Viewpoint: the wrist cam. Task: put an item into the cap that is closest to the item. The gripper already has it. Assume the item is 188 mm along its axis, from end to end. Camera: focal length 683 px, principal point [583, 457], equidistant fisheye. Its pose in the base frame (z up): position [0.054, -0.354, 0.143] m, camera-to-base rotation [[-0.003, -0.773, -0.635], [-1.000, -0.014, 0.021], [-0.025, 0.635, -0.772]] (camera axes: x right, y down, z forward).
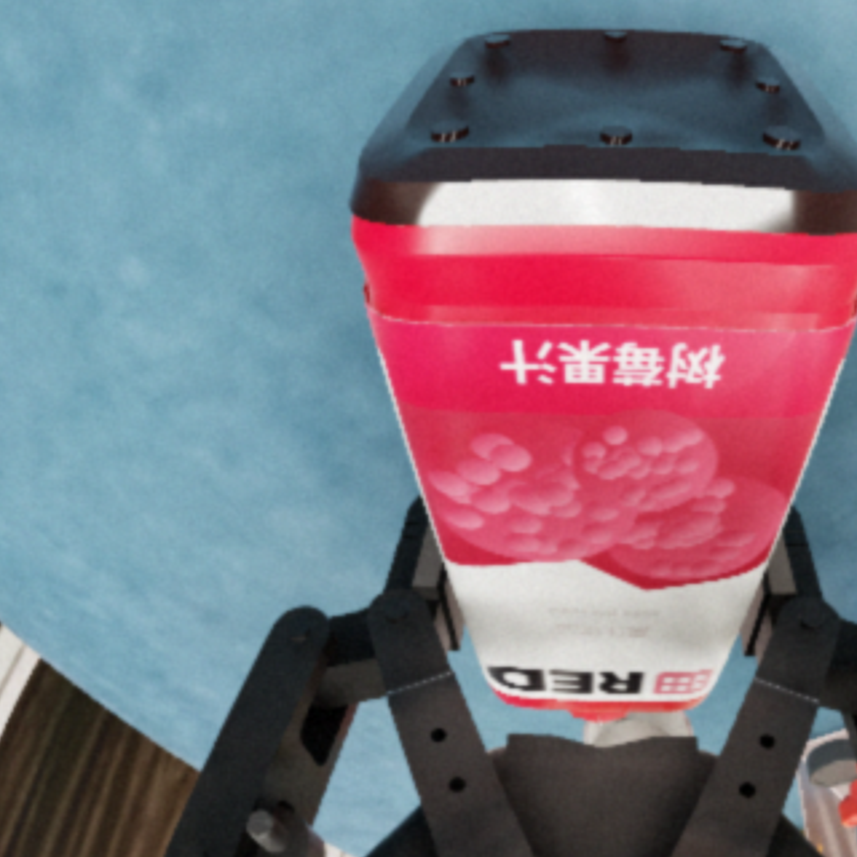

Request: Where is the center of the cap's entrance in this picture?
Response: [638, 735]
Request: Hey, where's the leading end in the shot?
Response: [599, 675]
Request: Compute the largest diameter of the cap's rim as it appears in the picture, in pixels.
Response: 100
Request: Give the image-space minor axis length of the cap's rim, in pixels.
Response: 86
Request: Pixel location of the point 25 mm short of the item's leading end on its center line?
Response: [600, 646]
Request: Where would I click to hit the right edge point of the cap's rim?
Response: [688, 738]
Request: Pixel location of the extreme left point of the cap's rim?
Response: [587, 731]
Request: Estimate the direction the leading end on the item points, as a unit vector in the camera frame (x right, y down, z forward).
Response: [0.01, 0.64, 0.77]
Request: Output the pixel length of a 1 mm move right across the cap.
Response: 2.9
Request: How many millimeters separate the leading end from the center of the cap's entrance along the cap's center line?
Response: 20 mm
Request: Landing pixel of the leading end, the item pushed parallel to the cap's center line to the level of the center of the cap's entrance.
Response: [598, 705]
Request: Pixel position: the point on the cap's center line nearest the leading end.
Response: [642, 707]
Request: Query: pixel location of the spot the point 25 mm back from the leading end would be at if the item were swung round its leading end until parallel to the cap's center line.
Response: [600, 632]
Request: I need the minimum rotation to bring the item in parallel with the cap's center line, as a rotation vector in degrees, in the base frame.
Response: [0, 11, 0]
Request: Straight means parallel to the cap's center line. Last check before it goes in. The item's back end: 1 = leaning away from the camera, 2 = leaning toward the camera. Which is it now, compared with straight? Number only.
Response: 2
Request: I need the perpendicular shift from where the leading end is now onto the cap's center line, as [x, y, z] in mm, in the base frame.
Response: [0.0, -13.8, 12.2]
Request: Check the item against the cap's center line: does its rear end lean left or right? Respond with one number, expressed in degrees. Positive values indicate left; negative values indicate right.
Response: -1
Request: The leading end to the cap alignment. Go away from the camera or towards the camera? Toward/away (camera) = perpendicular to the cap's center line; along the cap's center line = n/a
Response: Towards
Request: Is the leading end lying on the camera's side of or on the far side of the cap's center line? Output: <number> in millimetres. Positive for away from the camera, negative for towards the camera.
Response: 11
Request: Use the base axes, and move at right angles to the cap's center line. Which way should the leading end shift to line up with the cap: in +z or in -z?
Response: +z
